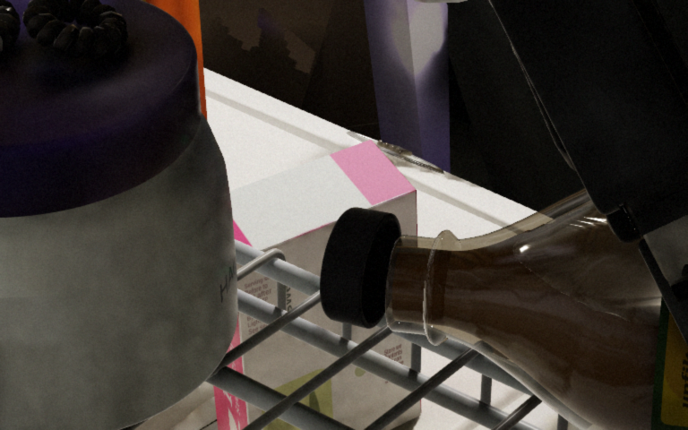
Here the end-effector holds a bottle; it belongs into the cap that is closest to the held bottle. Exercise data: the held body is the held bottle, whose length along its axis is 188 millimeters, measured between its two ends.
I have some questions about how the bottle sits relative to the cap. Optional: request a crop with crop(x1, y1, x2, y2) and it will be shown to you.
crop(298, 40, 688, 430)
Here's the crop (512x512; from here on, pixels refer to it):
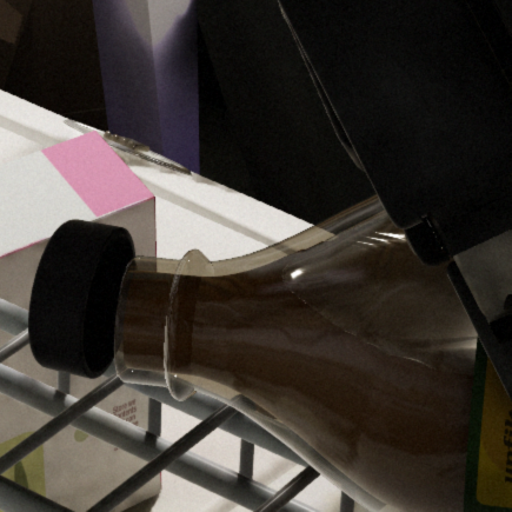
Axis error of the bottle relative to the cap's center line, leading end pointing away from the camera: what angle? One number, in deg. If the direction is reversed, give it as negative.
-7
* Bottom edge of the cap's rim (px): [94, 372]
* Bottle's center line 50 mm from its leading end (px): [385, 344]
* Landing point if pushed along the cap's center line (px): [106, 314]
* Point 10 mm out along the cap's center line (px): [157, 313]
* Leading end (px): [126, 318]
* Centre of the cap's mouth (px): [108, 303]
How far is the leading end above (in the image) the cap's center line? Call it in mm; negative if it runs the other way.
-2.1
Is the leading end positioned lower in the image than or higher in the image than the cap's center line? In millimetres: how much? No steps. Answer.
Lower, 2.1 mm
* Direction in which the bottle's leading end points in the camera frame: [-0.97, -0.09, 0.22]
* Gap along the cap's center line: 4.1 mm
